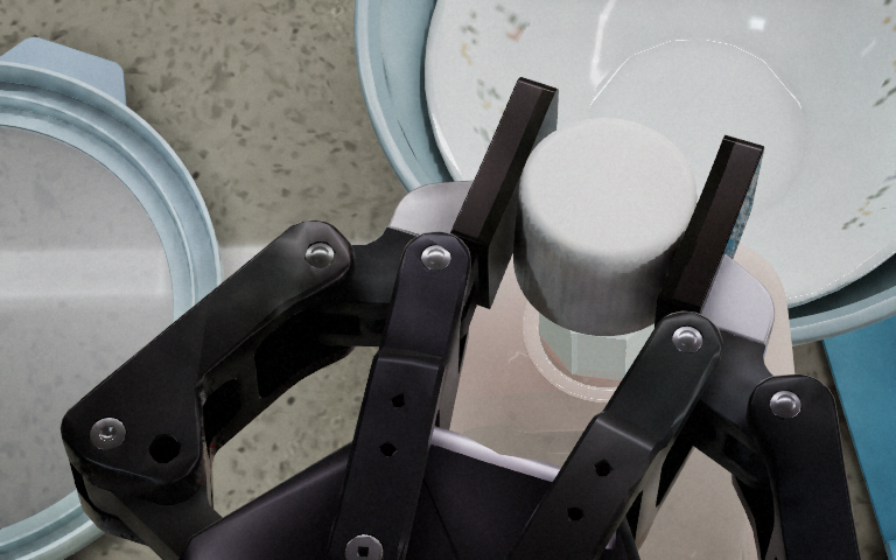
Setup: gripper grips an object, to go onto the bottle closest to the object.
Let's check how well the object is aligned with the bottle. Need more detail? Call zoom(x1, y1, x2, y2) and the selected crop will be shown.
zoom(460, 120, 840, 500)
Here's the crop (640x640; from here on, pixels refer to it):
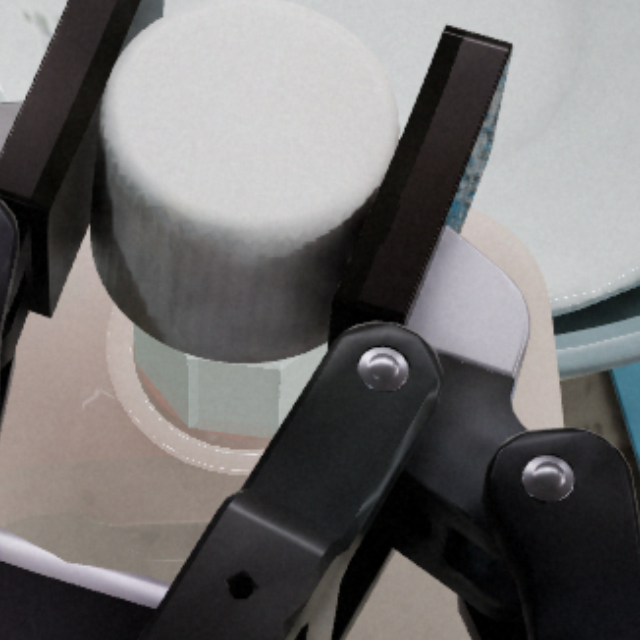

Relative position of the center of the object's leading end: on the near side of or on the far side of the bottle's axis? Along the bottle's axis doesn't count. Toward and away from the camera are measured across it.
Near side

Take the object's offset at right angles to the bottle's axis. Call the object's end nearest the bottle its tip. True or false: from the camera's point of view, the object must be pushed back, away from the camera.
True

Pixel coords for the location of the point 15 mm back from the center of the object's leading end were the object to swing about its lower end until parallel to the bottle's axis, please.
(238, 179)

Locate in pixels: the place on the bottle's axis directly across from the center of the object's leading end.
(251, 201)

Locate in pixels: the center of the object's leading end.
(238, 240)

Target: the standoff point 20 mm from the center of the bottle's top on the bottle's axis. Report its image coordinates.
(251, 183)

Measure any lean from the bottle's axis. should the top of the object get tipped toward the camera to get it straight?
yes

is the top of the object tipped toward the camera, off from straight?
no

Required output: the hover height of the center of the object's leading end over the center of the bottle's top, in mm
15.5

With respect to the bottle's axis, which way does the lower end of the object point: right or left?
Left

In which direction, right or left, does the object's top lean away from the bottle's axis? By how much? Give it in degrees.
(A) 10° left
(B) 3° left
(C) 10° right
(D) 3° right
D

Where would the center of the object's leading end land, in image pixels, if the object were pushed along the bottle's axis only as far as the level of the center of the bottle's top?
(237, 298)

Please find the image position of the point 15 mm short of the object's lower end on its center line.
(246, 161)

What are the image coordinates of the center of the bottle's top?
(250, 261)
